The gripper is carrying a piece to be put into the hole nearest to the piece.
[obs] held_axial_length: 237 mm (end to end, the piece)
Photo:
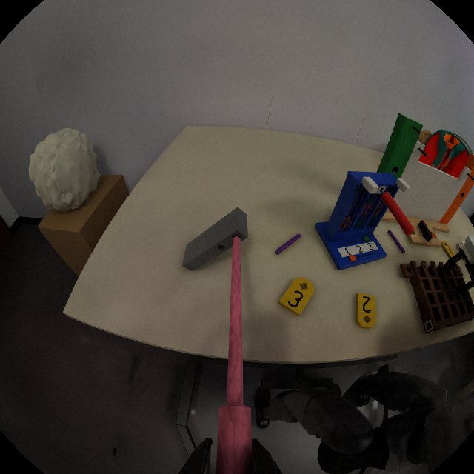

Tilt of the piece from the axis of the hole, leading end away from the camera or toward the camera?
Away
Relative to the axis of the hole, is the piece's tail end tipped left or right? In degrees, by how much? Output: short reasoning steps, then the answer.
Leading end at (236, 237)
50 mm back along its center line: (236, 260)
If it were straight, that would be at (235, 271)
The difference has a component of 0.2 px right
At about 0.94 px/mm, that's 0.2 / 0.94 = 0.2 mm
Its tail end leans asin(0.2 / 50) = 0° that way
So: 0°
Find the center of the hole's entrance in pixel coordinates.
(236, 237)
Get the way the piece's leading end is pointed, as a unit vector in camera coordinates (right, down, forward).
[0.00, -0.48, 0.88]
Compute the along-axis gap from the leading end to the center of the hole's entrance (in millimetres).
1.1 mm
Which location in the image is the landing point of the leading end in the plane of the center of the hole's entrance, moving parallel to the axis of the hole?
(236, 236)
